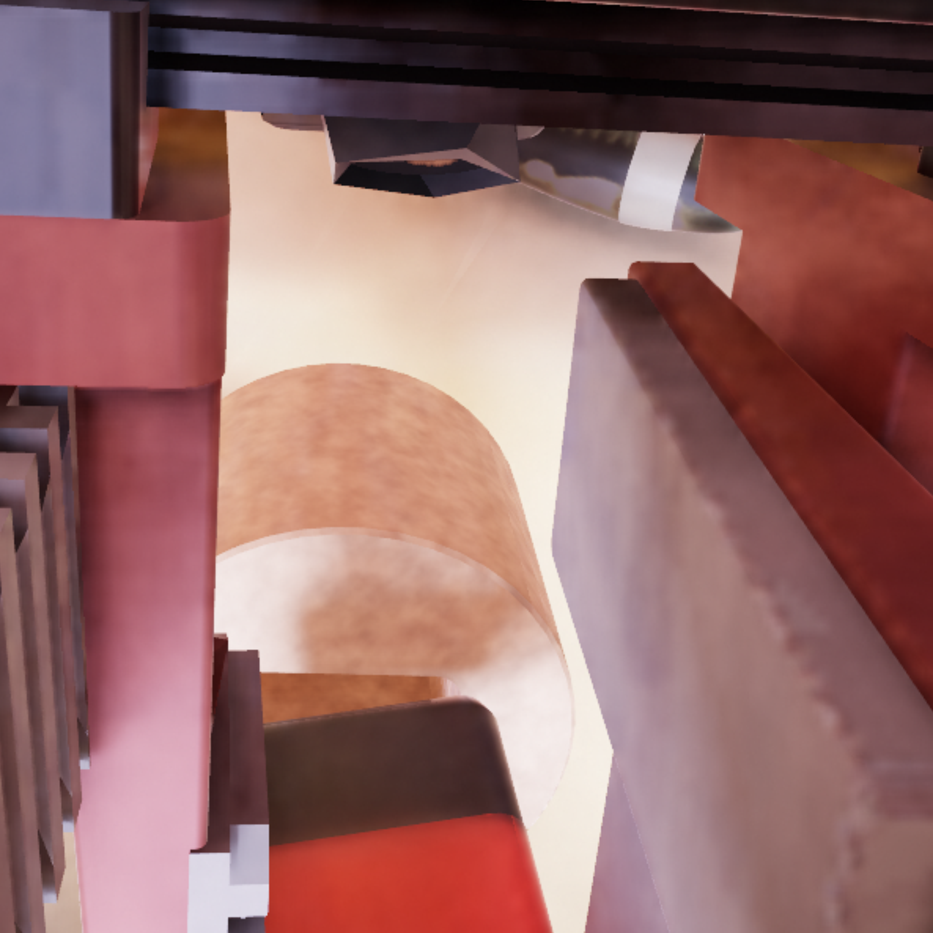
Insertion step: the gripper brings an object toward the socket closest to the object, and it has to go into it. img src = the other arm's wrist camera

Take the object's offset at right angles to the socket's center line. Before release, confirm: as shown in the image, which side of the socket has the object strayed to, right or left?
Right
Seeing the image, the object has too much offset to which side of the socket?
The right
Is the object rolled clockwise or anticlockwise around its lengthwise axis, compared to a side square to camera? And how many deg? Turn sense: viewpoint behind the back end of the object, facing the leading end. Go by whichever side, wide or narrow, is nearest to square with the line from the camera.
0°
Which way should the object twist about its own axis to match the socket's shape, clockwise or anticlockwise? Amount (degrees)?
Clockwise, 9°
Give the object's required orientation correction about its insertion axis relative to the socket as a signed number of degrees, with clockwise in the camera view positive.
9°
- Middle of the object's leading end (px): (364, 757)
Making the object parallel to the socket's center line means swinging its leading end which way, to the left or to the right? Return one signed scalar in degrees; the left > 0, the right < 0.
-4
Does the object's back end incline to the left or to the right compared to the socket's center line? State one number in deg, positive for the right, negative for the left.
4
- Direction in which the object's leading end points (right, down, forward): [-0.10, -0.46, 0.88]
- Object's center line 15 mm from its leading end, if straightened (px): (368, 880)
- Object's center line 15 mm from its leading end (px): (381, 890)
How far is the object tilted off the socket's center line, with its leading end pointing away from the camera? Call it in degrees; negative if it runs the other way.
-5
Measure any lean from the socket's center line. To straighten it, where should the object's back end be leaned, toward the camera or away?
It should be leaned toward the camera.
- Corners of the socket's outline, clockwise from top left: (220, 671), (465, 677), (453, 796), (219, 791)
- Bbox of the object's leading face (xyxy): [227, 683, 492, 829]
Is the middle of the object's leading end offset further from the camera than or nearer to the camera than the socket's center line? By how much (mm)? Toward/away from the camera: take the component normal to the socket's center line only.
Nearer, 9 mm
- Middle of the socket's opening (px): (340, 735)
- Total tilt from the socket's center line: 6°
